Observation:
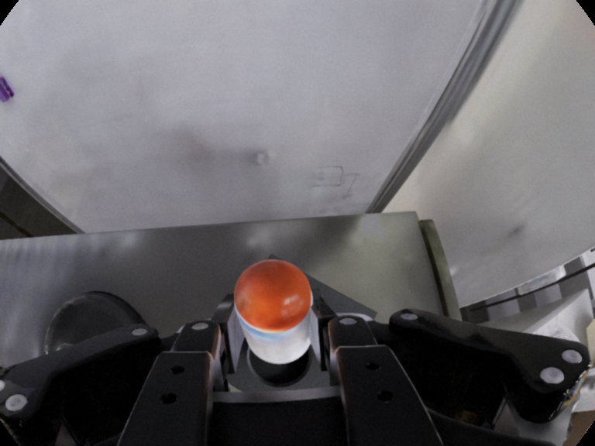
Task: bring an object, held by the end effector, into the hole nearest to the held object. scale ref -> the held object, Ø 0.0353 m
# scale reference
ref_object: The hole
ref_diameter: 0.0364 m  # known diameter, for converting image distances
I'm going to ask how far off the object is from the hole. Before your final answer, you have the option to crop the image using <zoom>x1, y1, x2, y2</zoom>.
<zoom>190, 220, 380, 410</zoom>
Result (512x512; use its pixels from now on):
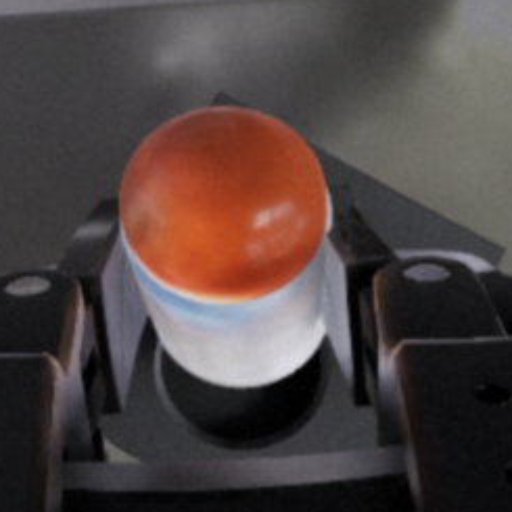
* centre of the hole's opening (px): [241, 367]
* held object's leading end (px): [241, 306]
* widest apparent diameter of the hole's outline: 175 px
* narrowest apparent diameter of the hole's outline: 164 px
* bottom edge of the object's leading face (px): [238, 389]
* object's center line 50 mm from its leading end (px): [221, 192]
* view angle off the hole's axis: 3°
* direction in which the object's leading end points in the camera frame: [-0.01, 0.69, 0.72]
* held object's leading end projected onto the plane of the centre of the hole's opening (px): [240, 307]
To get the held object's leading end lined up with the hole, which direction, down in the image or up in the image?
down
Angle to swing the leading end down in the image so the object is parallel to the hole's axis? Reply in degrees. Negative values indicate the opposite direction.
-16
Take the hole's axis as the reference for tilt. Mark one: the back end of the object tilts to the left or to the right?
left
